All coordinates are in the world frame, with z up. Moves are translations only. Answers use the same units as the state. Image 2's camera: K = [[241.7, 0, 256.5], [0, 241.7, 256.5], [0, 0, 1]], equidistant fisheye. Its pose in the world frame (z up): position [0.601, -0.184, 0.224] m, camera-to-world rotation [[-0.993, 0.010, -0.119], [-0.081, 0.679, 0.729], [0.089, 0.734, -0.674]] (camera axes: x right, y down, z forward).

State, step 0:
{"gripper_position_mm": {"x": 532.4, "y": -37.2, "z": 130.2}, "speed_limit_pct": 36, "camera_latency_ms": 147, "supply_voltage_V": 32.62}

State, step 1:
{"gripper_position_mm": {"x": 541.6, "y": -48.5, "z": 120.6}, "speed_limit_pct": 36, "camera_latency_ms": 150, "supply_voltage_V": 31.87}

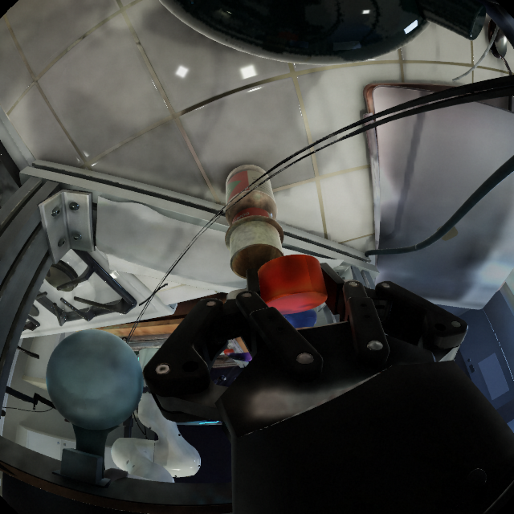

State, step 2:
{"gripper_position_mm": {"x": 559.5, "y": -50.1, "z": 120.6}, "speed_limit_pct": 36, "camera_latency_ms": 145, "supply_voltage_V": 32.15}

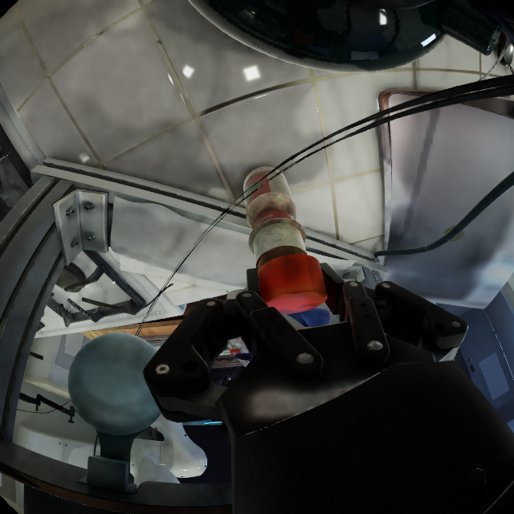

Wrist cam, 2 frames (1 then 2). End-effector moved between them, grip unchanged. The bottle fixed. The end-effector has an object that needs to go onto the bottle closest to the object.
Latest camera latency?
145 ms
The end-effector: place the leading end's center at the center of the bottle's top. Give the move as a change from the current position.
{"x": 2.3, "y": 4.0, "z": -8.7}
